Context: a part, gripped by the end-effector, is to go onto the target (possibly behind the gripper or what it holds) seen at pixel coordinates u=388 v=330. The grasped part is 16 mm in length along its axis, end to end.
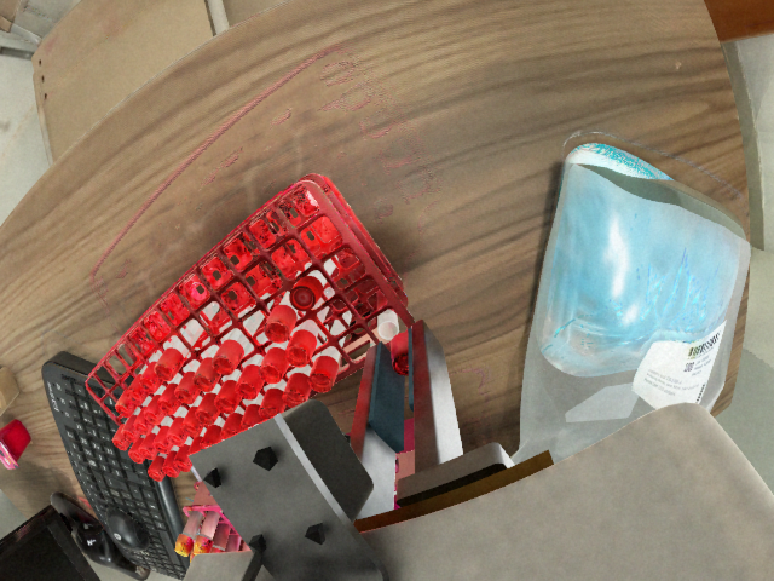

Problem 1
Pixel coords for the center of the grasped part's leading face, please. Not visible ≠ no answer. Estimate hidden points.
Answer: (405, 343)
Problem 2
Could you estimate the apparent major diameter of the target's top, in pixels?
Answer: 22 px
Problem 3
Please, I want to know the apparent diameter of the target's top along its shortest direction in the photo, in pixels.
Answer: 19 px
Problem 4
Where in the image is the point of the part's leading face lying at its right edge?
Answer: (419, 341)
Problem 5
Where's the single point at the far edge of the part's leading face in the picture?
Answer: (406, 354)
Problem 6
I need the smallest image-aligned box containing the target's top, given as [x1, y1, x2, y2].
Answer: [377, 320, 399, 340]
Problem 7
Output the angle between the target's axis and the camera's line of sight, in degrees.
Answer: 25.6 deg
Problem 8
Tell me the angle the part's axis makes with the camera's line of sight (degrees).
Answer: 39.2 deg
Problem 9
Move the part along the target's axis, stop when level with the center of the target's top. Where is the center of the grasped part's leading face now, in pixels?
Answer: (403, 331)
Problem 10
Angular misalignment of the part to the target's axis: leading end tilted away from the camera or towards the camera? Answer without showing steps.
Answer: Towards
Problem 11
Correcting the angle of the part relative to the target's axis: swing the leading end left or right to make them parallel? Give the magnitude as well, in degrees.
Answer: Left, 1.8 deg
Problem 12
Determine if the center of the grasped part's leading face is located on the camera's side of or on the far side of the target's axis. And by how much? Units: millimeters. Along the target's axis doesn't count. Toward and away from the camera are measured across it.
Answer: Far side, 2 mm
